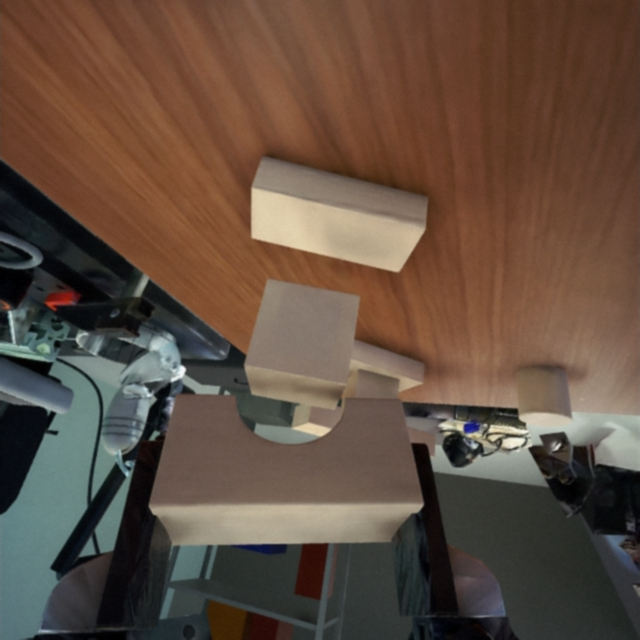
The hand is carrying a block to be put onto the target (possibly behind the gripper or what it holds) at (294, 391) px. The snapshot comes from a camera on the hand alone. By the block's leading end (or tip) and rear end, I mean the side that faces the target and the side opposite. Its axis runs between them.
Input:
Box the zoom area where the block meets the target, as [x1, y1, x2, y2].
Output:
[160, 310, 480, 630]
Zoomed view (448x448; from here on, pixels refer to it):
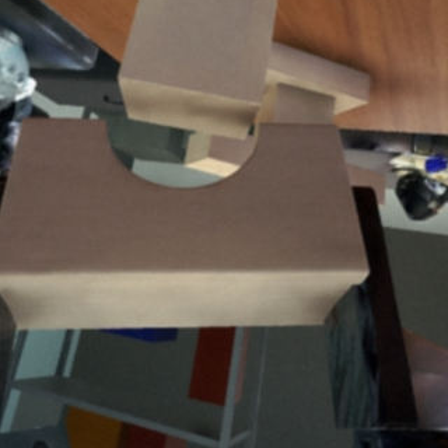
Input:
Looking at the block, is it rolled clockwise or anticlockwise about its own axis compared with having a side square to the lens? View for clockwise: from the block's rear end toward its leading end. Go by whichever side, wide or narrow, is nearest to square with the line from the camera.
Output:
clockwise
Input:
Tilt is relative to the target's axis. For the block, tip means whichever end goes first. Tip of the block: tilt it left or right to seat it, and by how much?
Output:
Right by 10°
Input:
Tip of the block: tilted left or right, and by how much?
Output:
Left by 10°
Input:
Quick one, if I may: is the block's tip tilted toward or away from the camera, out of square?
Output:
Away
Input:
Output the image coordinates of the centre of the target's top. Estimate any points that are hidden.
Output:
(187, 113)
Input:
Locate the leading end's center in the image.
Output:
(181, 157)
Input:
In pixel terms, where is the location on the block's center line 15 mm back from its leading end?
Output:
(180, 227)
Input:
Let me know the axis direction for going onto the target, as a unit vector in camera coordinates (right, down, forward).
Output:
[0.17, -0.88, 0.44]
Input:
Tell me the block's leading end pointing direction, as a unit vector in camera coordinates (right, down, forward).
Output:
[-0.04, -0.72, 0.69]
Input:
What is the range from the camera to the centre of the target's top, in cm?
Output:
12.4 cm
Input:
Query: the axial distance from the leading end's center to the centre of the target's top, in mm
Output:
9.6
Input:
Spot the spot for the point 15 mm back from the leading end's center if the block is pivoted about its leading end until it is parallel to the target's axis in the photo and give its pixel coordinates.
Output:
(165, 232)
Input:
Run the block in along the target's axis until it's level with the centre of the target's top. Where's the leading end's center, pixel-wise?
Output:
(190, 113)
